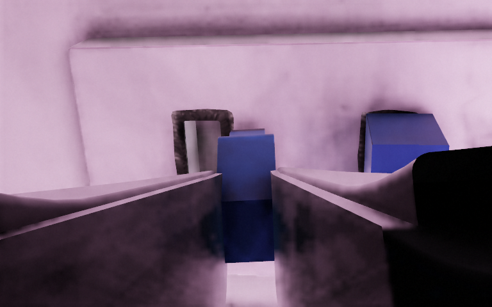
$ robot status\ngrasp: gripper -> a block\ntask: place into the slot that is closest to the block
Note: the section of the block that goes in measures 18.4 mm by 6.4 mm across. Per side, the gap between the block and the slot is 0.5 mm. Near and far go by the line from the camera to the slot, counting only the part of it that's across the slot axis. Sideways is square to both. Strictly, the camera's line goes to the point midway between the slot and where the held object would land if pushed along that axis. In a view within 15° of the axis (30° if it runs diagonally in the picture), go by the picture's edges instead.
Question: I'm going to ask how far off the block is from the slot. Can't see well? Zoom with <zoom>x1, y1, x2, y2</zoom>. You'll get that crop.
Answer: <zoom>100, 57, 350, 307</zoom>
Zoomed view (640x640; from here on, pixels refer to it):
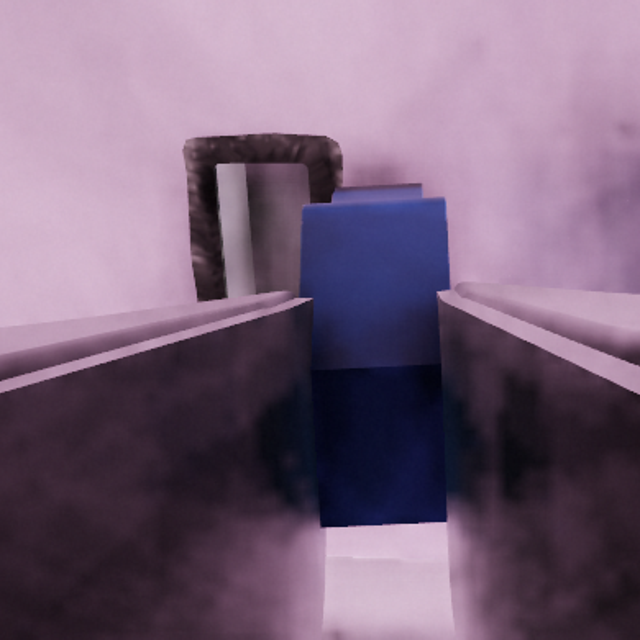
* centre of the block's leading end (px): (385, 306)
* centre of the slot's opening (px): (269, 280)
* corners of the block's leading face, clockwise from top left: (333, 187), (422, 182), (434, 420), (349, 424)
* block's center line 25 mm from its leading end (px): (380, 436)
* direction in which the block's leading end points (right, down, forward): [0.02, -0.26, 0.96]
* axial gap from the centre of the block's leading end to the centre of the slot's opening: 4.2 mm
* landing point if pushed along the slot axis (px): (391, 283)
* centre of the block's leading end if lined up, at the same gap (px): (258, 302)
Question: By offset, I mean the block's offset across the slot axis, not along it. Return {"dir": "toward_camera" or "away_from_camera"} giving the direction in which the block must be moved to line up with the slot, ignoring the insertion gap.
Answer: {"dir": "away_from_camera"}
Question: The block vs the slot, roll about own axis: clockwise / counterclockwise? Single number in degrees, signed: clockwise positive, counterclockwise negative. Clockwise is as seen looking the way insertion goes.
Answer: -1
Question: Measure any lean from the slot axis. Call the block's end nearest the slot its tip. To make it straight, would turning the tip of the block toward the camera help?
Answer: Yes
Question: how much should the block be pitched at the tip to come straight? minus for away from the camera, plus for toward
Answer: +9°
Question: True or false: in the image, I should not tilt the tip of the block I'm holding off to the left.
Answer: True
